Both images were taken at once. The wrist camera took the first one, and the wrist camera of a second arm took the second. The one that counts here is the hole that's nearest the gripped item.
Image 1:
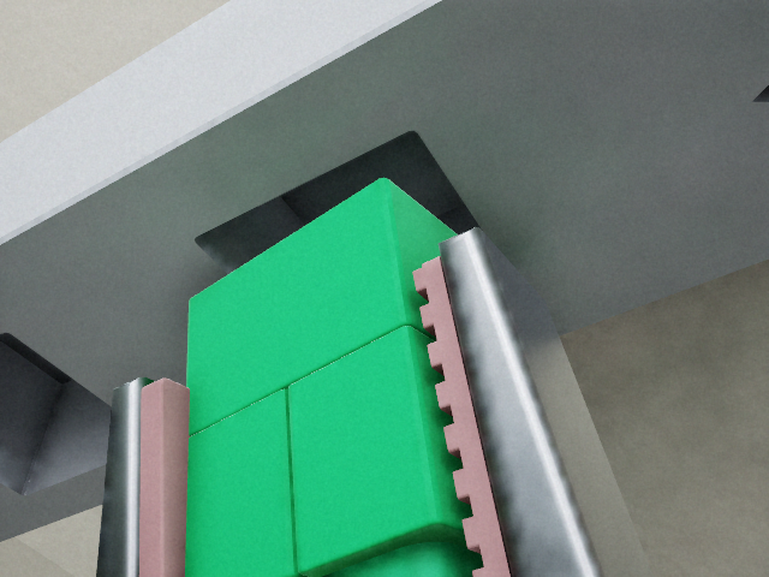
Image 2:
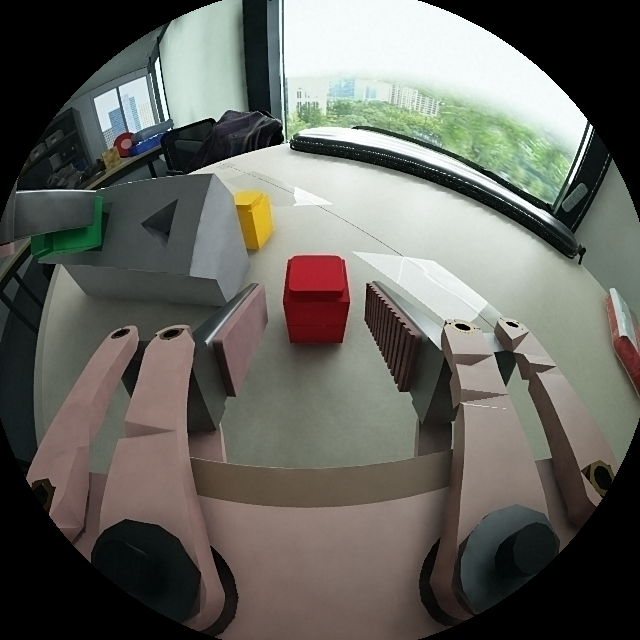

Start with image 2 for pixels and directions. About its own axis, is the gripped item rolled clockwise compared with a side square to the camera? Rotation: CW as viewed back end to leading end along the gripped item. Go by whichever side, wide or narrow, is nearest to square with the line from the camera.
No
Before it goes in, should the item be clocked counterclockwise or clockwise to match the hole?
clockwise
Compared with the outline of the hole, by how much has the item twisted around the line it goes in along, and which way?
Anticlockwise, 8°.
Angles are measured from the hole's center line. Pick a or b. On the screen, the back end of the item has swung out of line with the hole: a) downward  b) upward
a
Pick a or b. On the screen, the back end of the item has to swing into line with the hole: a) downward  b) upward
b
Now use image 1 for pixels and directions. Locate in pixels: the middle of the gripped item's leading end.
(363, 295)
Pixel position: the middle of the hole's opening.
(366, 270)
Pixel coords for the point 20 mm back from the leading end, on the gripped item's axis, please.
(381, 435)
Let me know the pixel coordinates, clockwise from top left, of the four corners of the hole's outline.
(191, 239), (414, 128), (528, 299), (331, 376)
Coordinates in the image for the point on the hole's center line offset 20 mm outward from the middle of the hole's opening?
(365, 388)
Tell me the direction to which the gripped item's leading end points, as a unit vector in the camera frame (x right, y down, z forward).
[-0.11, -0.81, 0.58]
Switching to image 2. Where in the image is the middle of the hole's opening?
(94, 227)
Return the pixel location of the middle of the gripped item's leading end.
(89, 225)
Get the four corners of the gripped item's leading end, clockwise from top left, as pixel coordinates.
(79, 208), (102, 196), (101, 245), (79, 252)
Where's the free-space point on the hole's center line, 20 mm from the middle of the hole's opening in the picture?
(73, 222)
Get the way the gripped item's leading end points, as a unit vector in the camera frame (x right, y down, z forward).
[0.00, -0.30, 0.95]
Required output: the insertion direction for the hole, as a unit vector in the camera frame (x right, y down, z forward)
[-0.03, -0.11, 0.99]
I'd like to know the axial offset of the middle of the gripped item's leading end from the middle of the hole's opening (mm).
5 mm
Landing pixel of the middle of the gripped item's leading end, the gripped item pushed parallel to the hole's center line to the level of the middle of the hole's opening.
(94, 226)
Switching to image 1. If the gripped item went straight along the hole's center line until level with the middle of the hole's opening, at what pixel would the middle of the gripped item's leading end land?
(364, 269)
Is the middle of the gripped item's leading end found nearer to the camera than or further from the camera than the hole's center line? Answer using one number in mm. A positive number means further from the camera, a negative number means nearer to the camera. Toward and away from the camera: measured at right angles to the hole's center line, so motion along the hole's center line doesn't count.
0
